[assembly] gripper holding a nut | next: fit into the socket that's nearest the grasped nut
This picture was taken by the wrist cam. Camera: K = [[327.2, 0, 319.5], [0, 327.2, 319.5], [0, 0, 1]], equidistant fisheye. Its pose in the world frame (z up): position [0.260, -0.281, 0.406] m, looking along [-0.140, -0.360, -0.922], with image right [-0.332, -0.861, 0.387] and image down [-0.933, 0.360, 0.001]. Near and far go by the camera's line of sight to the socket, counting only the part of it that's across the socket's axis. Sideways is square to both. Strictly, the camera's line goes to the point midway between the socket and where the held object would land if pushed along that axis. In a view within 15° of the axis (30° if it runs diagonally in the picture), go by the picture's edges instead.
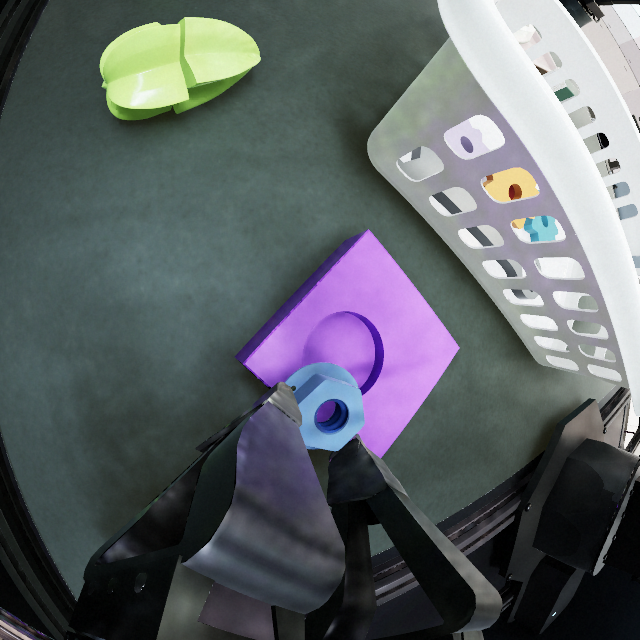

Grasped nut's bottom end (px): (318, 406)
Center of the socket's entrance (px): (345, 357)
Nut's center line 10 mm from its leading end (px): (329, 414)
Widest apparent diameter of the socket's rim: 91 px
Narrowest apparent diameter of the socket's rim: 80 px
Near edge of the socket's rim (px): (306, 339)
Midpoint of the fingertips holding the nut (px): (316, 415)
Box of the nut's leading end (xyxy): [274, 362, 359, 447]
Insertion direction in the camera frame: [-0.39, 0.00, 0.92]
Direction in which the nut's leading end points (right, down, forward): [-0.36, -0.05, 0.93]
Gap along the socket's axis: 1.24 cm
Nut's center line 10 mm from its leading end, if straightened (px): (330, 413)
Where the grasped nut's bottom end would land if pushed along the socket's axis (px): (307, 399)
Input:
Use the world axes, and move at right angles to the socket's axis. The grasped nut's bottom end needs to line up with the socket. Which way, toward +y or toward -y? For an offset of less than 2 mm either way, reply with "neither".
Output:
-y
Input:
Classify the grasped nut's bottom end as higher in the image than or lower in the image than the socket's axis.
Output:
Lower
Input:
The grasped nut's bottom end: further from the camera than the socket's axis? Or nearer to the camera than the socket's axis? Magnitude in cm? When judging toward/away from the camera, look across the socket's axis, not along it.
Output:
Nearer, 0.93 cm
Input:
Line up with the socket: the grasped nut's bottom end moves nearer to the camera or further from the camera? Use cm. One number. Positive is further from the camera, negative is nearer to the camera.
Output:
+0.93
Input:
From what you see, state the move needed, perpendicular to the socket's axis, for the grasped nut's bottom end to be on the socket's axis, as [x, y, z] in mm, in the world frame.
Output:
[9.1, -22.1, 0.0]
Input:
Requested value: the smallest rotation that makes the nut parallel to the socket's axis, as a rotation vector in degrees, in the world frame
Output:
[2, 2, 0]
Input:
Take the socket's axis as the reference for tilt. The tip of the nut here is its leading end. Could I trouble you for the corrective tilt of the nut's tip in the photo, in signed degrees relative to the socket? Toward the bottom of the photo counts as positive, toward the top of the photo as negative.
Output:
+3°
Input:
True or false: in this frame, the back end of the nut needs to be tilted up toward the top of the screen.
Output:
True
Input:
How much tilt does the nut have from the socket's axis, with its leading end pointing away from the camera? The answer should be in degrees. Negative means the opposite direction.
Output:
0
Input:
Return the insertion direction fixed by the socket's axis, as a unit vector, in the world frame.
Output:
[0.00, 0.00, -1.00]
